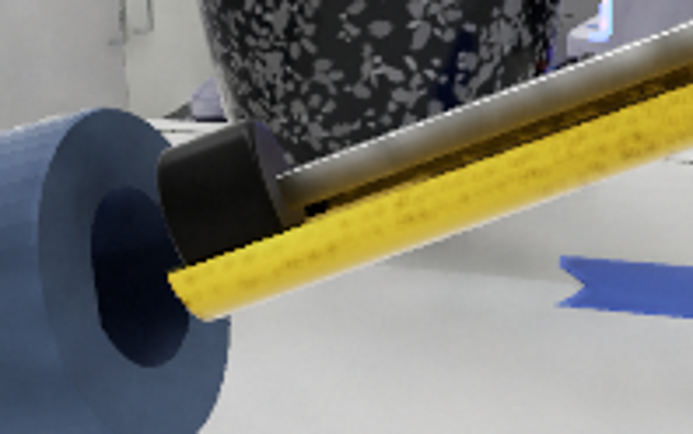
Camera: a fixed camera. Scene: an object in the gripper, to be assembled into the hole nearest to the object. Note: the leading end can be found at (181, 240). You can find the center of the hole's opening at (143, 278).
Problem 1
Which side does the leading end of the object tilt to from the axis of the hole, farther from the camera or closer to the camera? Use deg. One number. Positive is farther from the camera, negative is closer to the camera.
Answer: -13.1
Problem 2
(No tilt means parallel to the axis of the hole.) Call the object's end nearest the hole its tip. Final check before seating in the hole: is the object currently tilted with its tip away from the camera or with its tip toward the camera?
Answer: It is tilted with its tip 13.1° toward the camera.
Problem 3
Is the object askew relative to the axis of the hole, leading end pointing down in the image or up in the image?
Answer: Down
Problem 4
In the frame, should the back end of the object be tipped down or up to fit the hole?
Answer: down
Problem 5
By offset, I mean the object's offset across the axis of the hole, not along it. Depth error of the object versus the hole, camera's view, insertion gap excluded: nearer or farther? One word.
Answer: nearer
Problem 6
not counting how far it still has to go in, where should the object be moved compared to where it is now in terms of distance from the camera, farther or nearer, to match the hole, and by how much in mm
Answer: farther, 2 mm
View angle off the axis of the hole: 58.3 degrees
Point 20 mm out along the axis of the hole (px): (319, 243)
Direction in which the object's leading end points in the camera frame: [-0.92, 0.34, 0.21]
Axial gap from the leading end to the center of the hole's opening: 0.6 cm
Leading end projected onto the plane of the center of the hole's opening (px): (129, 251)
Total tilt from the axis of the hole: 15.6 degrees
